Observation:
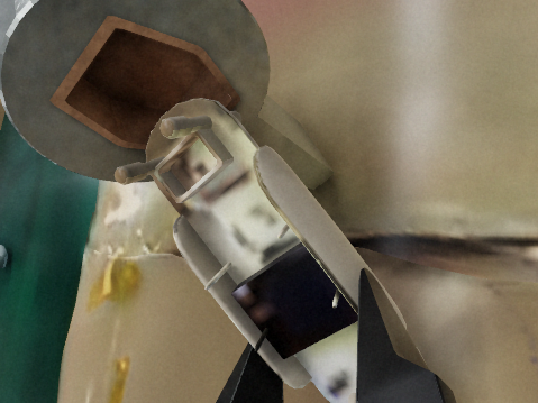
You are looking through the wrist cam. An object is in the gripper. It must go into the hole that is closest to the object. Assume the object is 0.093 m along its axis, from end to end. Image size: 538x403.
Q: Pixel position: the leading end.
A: (164, 115)
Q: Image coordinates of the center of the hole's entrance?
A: (158, 100)
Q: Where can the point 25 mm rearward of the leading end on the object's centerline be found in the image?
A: (228, 196)
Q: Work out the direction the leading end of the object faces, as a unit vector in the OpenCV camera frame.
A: [-0.62, -0.79, -0.02]
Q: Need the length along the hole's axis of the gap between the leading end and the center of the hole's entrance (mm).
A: 3.5 mm
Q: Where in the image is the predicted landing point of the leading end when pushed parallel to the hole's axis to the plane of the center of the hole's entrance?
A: (160, 106)
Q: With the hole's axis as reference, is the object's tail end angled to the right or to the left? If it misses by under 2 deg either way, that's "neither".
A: Right
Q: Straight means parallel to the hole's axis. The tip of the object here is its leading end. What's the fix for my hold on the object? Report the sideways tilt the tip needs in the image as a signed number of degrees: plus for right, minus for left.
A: 16°
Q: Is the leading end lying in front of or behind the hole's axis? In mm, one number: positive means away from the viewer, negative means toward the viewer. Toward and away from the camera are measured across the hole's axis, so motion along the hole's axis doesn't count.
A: 2.0
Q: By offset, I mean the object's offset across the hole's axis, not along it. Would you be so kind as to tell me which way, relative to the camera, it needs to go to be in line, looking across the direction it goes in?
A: Toward the camera
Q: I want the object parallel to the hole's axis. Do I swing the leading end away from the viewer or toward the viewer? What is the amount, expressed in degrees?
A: Away, 29 deg
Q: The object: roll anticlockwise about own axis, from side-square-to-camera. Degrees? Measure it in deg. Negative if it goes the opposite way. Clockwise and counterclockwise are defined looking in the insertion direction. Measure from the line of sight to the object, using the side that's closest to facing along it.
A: 30
